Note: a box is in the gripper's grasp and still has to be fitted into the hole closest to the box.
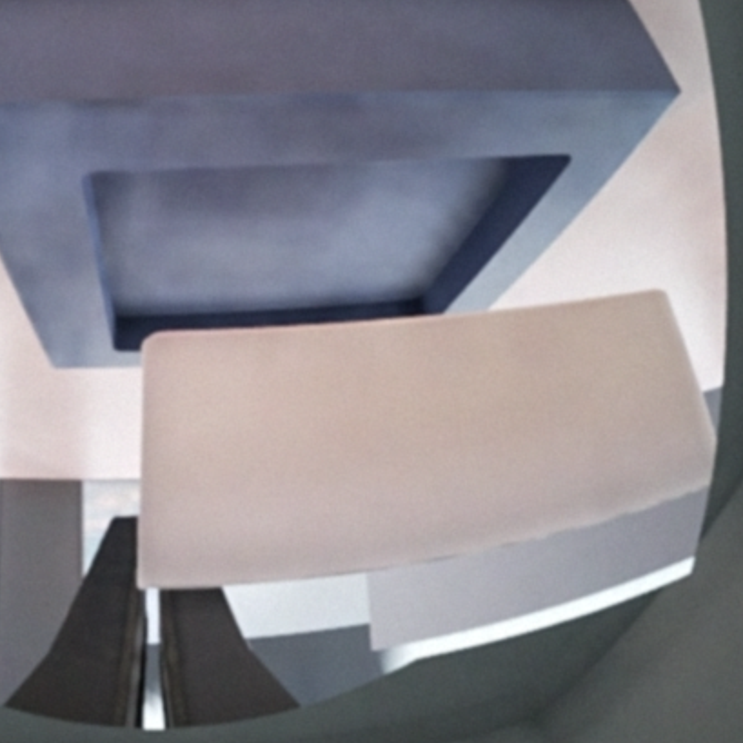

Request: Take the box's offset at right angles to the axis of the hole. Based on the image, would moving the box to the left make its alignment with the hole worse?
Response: No
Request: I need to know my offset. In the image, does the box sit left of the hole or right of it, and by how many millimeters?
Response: Right of it, 9.0 mm
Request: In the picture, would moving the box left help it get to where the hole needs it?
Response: Yes
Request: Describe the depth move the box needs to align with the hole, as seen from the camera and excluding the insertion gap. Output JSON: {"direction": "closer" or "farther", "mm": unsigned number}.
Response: {"direction": "farther", "mm": 4.5}
